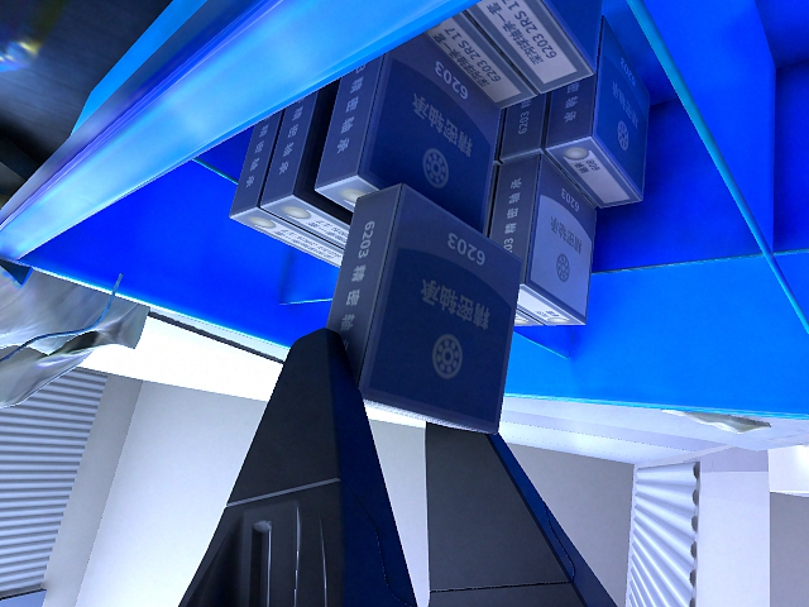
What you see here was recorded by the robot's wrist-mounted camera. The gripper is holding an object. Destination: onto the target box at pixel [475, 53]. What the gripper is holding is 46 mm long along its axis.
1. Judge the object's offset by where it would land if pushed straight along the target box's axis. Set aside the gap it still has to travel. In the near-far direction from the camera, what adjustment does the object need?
Move it nearer the camera.
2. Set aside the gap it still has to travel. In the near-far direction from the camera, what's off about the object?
It's too far from the camera.
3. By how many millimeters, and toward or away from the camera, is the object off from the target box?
7.5 mm away from the camera.
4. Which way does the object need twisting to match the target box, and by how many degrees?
Clockwise, 3°
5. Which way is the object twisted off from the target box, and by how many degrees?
Counterclockwise, 3°
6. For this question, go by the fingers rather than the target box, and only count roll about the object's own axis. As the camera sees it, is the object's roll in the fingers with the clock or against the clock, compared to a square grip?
against the clock
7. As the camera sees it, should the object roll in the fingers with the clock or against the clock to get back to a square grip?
with the clock
